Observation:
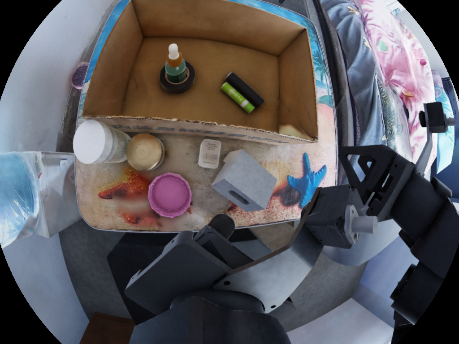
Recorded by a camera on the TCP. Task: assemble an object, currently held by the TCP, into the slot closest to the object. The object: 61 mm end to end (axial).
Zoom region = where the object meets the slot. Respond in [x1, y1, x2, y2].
[190, 160, 290, 260]
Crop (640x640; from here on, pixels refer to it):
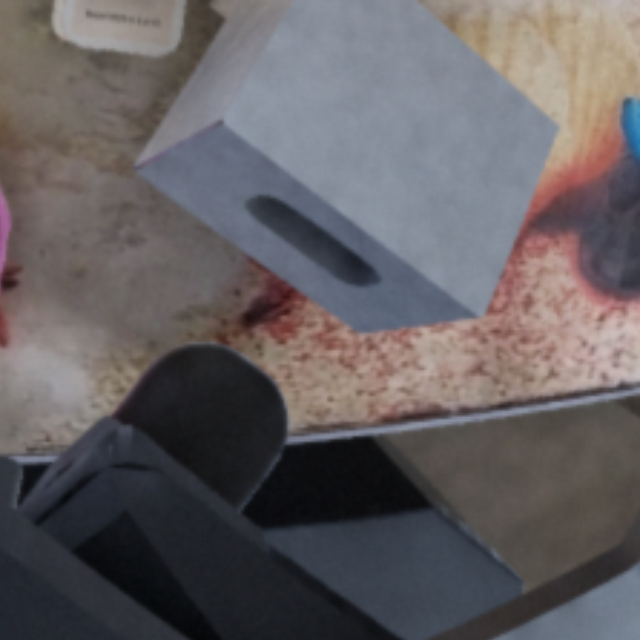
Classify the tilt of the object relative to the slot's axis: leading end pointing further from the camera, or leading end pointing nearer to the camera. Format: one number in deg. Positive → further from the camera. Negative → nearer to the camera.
-6
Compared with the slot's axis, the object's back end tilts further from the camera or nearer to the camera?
Further
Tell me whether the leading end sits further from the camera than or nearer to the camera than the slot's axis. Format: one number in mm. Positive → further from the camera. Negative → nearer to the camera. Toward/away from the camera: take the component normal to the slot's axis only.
-7
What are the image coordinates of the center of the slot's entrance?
(313, 242)
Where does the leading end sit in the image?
(251, 363)
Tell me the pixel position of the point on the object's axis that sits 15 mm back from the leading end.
(202, 430)
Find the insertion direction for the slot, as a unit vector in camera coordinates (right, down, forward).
[0.45, -0.75, 0.49]
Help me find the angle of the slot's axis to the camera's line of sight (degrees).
67
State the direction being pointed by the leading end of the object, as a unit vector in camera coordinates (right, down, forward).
[0.58, -0.73, 0.37]
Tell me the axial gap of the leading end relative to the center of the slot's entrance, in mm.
30
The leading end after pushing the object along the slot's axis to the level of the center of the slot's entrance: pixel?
(321, 230)
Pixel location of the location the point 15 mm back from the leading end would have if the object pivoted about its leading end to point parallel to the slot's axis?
(212, 435)
